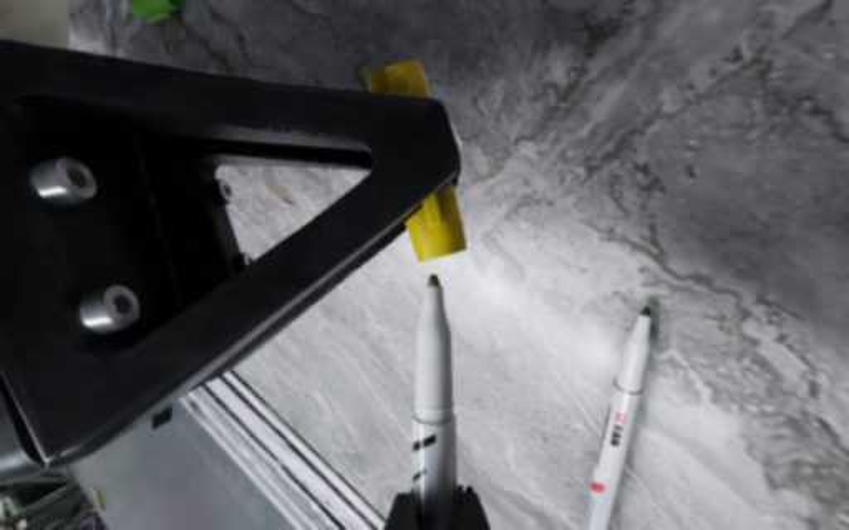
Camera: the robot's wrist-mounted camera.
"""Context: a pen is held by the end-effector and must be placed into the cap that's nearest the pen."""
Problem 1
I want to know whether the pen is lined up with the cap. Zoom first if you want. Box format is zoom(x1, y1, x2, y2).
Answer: zoom(340, 200, 530, 390)
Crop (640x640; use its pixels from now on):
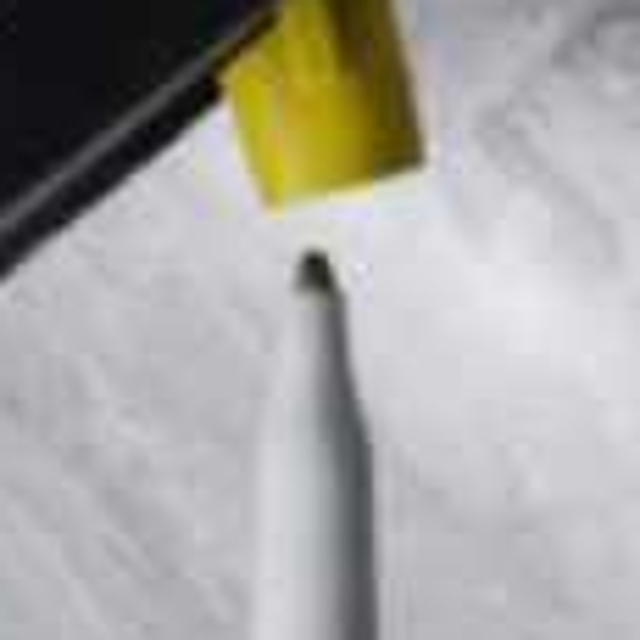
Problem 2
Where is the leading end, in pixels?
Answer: [314, 248]
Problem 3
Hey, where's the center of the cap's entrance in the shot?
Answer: [345, 187]
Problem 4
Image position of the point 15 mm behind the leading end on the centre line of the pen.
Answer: [315, 471]
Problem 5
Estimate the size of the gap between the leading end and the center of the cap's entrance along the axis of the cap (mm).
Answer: 3.7
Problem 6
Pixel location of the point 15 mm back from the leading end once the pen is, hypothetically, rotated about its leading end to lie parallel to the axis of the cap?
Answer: [370, 460]
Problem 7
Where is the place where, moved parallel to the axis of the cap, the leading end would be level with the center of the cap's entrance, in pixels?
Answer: [300, 197]
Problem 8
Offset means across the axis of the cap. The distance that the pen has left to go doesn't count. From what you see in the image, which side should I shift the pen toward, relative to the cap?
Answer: The right
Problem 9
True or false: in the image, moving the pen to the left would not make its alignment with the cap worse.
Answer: False
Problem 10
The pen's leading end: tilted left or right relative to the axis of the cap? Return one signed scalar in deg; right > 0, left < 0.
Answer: +15
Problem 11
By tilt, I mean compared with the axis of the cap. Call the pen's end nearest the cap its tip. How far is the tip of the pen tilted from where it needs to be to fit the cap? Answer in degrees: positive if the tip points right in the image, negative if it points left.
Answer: +15°
